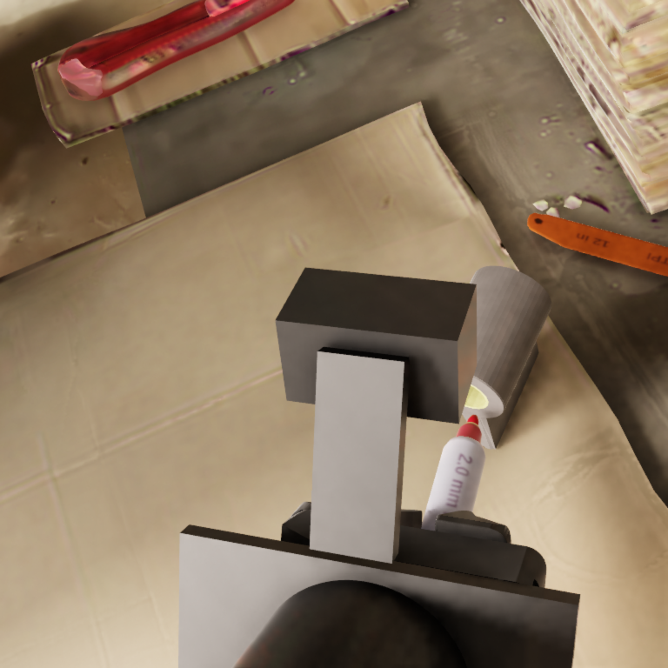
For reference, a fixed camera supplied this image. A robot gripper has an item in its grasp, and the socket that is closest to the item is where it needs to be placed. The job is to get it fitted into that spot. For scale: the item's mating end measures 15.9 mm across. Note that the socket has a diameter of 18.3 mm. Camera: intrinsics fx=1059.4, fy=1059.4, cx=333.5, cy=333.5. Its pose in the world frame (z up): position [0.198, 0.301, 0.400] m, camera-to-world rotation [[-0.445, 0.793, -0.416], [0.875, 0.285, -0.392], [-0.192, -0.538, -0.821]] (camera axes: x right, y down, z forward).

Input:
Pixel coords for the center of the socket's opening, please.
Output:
(463, 393)
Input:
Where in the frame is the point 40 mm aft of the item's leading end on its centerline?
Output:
(453, 496)
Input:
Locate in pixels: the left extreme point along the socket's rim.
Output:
(440, 382)
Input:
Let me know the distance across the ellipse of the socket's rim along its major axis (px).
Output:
49 px
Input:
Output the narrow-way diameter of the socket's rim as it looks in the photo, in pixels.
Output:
20 px
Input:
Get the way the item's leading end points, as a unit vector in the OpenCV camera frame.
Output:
[0.28, -0.67, 0.69]
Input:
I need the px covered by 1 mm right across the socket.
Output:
2.7
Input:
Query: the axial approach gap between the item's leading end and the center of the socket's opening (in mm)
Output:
3.3 mm
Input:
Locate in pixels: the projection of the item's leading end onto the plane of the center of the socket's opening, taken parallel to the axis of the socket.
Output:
(478, 408)
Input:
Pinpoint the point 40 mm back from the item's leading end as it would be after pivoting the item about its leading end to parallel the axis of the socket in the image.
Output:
(432, 506)
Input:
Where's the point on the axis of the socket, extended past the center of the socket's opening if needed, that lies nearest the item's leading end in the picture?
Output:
(459, 400)
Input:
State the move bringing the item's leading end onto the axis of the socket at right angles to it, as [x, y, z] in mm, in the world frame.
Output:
[0.0, -5.3, 8.6]
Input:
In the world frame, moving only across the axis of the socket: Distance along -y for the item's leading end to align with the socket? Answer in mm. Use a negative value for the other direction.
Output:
5.3
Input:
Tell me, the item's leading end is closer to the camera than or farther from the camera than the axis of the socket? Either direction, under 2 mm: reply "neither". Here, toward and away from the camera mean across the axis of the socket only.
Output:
Farther
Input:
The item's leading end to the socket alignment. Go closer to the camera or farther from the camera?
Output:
Closer
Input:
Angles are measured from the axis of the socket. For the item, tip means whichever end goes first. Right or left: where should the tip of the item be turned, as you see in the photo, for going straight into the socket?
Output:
right
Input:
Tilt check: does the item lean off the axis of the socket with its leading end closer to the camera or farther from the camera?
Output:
Farther
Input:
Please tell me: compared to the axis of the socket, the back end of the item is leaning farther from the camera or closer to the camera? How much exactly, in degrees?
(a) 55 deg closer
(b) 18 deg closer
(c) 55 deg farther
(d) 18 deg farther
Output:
b
